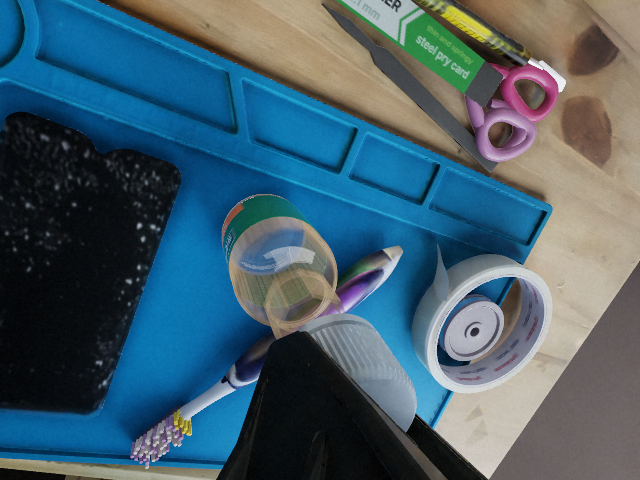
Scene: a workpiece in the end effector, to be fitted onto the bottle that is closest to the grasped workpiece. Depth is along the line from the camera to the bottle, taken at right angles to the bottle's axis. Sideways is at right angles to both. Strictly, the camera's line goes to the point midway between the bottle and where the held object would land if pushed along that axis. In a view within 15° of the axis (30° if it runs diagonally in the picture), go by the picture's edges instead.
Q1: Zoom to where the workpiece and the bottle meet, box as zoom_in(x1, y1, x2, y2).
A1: zoom_in(220, 230, 440, 450)
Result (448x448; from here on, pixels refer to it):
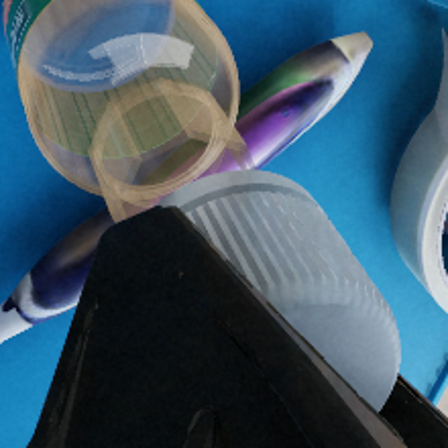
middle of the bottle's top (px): (189, 201)
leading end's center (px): (222, 265)
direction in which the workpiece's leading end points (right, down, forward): [-0.31, -0.41, 0.86]
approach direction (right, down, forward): [-0.29, -0.35, 0.89]
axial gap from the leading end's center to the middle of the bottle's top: 22.4 mm
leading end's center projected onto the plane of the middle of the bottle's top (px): (179, 182)
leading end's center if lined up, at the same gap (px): (234, 286)

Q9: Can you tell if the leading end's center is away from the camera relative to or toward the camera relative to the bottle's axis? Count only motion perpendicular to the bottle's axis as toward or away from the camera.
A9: toward

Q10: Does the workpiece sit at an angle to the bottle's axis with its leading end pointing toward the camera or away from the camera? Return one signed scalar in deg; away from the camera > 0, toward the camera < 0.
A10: -3.8

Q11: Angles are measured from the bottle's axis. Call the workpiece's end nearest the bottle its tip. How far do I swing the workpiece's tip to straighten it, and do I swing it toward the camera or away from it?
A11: 3.8°, away from the camera
